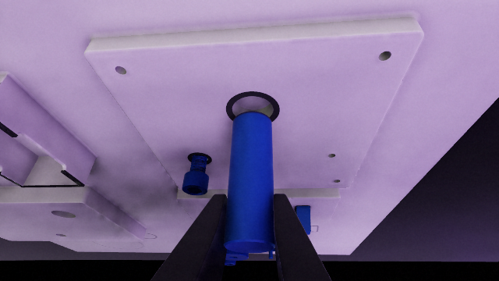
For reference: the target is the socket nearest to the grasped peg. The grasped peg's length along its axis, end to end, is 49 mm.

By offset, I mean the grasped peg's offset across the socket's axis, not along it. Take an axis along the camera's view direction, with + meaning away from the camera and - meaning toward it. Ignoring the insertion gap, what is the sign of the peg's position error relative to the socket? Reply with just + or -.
+
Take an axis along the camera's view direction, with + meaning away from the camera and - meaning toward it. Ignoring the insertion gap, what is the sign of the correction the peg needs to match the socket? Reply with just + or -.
-
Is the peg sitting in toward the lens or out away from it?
out
